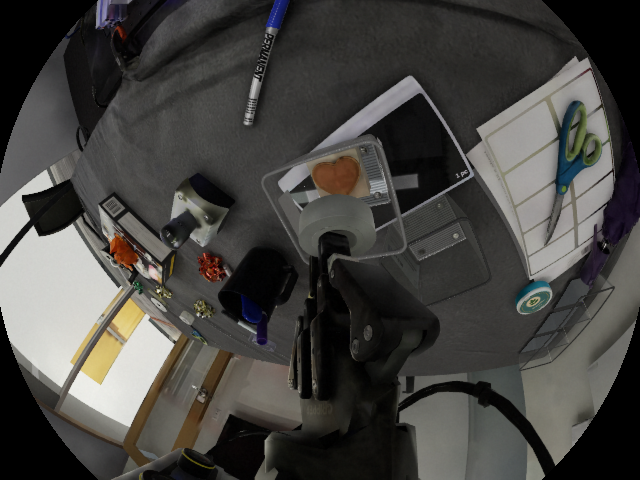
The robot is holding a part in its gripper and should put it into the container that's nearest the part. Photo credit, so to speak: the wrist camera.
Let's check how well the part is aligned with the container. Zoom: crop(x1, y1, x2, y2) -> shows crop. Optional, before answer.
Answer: crop(240, 60, 470, 290)
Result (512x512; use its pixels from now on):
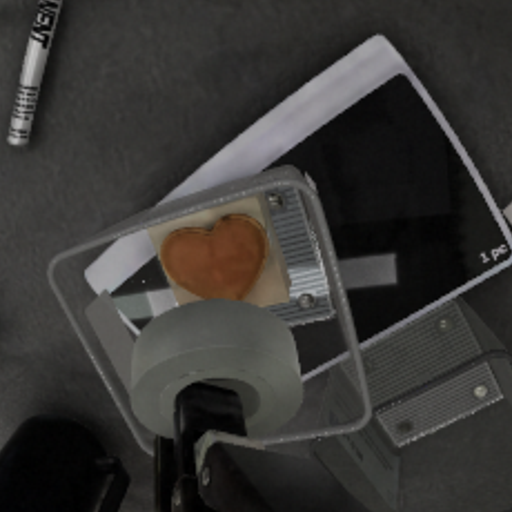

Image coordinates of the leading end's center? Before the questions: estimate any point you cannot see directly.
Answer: [214, 356]

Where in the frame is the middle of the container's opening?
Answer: [212, 345]

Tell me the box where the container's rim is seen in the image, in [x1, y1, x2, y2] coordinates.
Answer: [44, 179, 369, 457]

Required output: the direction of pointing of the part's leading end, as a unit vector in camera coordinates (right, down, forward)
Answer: [-0.01, -0.83, 0.56]

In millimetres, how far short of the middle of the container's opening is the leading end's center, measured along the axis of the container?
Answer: 12 mm

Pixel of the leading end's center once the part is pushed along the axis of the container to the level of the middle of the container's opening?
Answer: [220, 338]

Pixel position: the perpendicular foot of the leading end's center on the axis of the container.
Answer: [206, 364]

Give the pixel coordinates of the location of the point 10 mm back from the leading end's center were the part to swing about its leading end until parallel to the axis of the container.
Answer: [208, 373]

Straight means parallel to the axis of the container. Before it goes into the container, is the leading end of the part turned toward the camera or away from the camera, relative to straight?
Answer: toward

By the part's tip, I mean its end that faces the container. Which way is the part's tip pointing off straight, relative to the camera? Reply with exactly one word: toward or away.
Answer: toward

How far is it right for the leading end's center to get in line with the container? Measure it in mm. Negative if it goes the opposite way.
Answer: -2

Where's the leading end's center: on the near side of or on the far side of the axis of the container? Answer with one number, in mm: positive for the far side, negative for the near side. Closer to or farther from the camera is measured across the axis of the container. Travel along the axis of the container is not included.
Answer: -4

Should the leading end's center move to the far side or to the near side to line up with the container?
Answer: far side

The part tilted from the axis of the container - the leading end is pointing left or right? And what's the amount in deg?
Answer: 17° left

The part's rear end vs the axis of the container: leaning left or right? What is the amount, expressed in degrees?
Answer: 17° right
